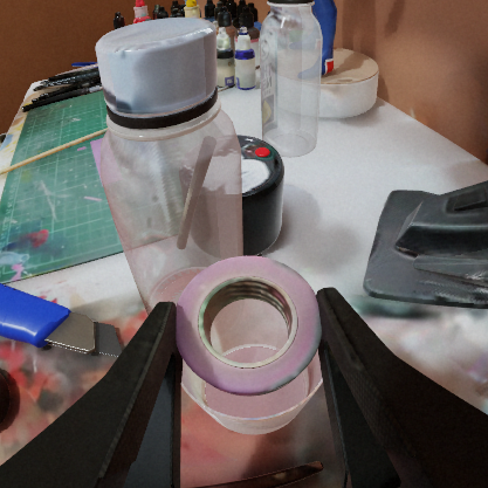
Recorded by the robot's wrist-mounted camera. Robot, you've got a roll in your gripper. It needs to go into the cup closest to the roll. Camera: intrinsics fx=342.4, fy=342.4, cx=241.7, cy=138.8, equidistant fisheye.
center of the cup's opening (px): [251, 345]
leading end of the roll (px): [249, 333]
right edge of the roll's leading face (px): [313, 326]
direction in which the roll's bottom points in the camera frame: [0.04, 0.71, 0.70]
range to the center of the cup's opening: 12.3 cm
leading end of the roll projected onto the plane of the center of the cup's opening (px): [249, 342]
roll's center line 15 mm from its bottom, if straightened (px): [247, 312]
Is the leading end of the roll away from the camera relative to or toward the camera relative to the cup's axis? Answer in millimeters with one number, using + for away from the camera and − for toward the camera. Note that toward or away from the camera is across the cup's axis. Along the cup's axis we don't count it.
1
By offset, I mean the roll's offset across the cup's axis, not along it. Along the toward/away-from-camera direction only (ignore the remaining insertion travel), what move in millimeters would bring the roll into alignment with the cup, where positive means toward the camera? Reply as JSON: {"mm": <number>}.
{"mm": 1}
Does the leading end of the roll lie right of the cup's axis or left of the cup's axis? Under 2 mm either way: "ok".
ok
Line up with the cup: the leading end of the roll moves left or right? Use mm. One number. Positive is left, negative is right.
0
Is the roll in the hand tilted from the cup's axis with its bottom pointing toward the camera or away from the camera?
away
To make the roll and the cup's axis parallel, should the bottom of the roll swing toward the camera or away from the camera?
toward
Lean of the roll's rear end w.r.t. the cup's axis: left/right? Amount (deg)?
0°
